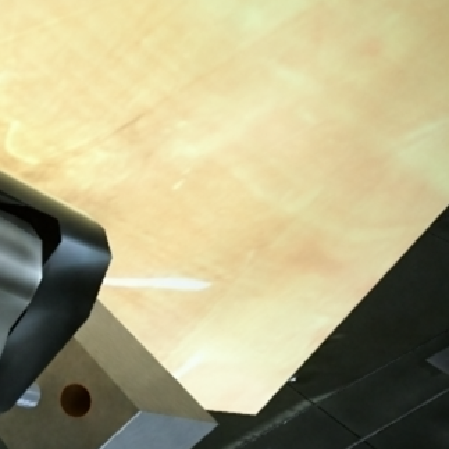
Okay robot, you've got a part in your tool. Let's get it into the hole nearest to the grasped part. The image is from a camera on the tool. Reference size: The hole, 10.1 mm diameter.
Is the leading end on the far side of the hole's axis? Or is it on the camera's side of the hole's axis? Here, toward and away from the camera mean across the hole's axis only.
far side
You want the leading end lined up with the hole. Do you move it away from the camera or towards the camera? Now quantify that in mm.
2 mm towards
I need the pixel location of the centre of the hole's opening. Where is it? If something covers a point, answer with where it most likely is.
[75, 400]
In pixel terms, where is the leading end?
[30, 394]
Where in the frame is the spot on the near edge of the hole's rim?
[91, 403]
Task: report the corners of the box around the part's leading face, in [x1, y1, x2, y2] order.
[19, 380, 41, 408]
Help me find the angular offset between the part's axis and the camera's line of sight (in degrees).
40
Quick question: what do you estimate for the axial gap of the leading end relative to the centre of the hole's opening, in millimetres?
21
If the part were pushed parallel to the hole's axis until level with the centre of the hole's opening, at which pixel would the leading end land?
[69, 400]
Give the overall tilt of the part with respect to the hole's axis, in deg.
7
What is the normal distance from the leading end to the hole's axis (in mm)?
2
